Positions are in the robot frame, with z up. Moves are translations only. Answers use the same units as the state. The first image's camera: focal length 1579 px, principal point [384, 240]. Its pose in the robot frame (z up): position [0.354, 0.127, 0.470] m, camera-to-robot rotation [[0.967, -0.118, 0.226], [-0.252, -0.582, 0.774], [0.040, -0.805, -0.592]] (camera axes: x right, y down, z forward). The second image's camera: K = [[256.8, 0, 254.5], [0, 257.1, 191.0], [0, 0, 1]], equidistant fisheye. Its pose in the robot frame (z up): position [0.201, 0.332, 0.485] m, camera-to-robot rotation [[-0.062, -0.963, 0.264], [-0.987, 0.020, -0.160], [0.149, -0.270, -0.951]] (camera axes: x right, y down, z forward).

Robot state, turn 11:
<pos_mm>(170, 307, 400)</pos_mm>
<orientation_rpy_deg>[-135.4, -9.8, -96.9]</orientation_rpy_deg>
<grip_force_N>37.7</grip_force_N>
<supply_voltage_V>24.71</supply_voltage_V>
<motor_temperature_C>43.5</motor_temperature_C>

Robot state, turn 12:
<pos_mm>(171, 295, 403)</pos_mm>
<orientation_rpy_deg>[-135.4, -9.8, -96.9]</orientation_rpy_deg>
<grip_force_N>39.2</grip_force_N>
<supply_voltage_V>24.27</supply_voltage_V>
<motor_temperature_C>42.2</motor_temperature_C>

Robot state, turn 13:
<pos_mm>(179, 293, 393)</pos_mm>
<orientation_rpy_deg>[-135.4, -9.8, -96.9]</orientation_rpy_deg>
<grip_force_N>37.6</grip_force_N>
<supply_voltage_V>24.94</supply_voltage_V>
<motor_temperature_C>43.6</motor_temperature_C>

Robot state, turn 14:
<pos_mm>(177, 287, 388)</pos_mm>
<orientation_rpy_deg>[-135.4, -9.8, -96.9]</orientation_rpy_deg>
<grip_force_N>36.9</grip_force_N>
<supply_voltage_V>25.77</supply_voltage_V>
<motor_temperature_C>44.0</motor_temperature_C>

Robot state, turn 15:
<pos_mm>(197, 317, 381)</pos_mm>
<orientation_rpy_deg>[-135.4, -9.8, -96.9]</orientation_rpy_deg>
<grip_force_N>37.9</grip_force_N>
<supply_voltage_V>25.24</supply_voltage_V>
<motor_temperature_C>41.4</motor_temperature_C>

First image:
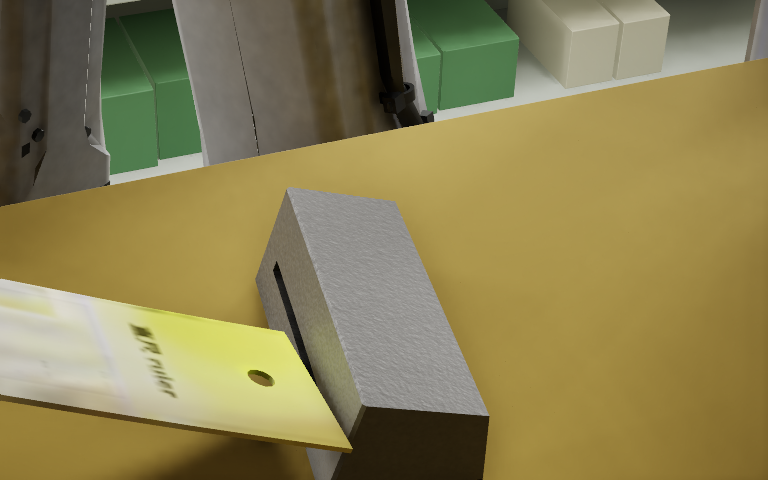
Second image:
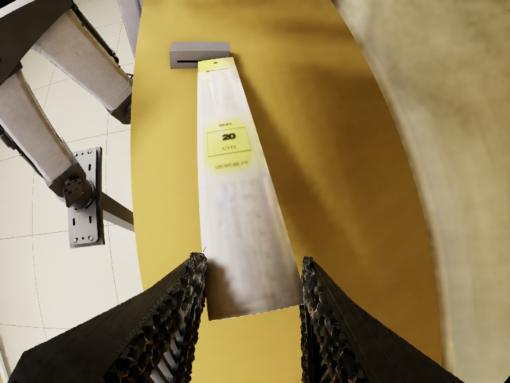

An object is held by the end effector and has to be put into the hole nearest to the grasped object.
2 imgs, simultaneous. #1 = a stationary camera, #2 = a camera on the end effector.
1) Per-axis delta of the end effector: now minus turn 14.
(20, 30, -7)

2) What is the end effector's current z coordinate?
381

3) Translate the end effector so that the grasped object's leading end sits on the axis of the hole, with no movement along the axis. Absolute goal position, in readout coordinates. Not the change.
(196, 339, 378)
